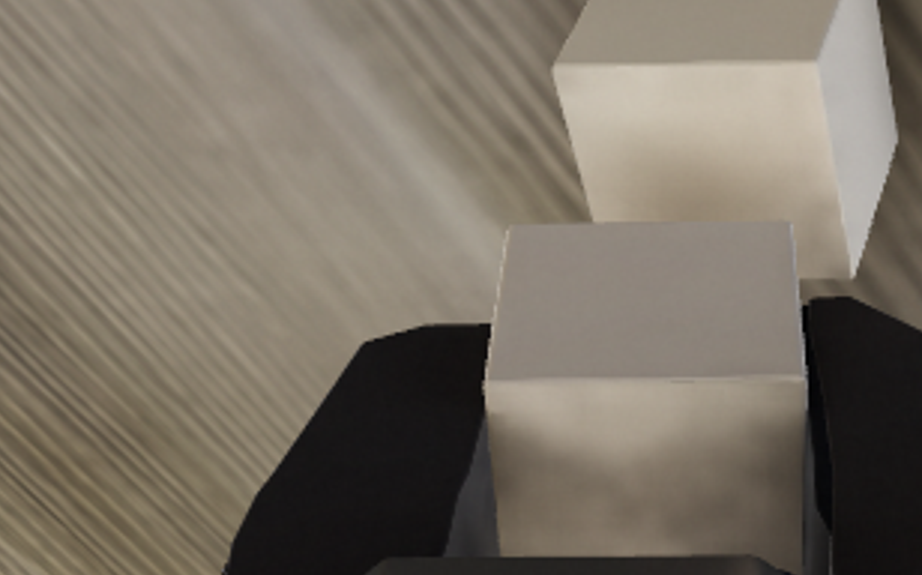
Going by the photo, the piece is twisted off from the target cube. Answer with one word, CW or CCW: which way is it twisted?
CW

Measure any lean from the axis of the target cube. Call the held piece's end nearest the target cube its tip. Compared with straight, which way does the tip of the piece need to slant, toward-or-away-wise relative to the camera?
Toward the camera

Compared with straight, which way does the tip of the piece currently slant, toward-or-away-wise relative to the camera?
Away from the camera

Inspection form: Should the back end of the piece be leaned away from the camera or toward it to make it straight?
The back end should be leaned 13° away from the camera.

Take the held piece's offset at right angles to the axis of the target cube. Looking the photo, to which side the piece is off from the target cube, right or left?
Right

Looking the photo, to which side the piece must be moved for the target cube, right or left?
Left

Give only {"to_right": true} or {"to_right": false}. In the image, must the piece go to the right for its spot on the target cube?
{"to_right": false}

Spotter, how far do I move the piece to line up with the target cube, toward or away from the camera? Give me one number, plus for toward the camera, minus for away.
+5.6 mm

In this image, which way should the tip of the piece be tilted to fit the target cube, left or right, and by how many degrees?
Right, 12 degrees
